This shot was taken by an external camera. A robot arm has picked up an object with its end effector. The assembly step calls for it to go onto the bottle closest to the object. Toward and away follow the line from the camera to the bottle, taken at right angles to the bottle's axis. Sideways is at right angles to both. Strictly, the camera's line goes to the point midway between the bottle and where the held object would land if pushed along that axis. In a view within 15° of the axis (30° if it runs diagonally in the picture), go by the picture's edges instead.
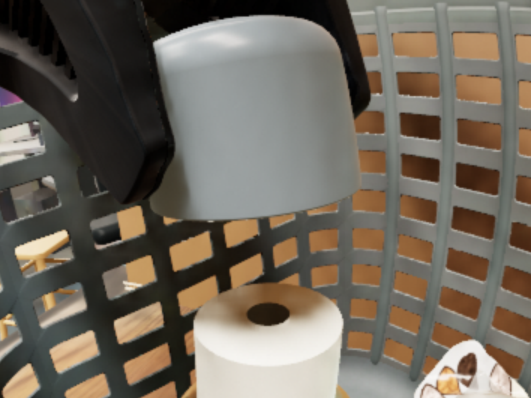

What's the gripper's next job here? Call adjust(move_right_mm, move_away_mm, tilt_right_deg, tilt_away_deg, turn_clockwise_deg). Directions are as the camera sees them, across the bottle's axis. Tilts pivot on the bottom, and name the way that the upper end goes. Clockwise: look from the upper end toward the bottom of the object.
adjust(1.4, 1.0, 3, -3, 0)
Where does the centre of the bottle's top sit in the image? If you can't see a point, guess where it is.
[268, 313]
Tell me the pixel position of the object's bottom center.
[255, 190]
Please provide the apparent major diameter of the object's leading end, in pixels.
212
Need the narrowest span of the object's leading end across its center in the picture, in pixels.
48
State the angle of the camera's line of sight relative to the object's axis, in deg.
78
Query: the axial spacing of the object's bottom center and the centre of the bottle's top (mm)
22.8
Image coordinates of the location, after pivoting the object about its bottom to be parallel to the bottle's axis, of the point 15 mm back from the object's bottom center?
[244, 94]
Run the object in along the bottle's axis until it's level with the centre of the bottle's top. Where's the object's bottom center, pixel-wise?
[261, 316]
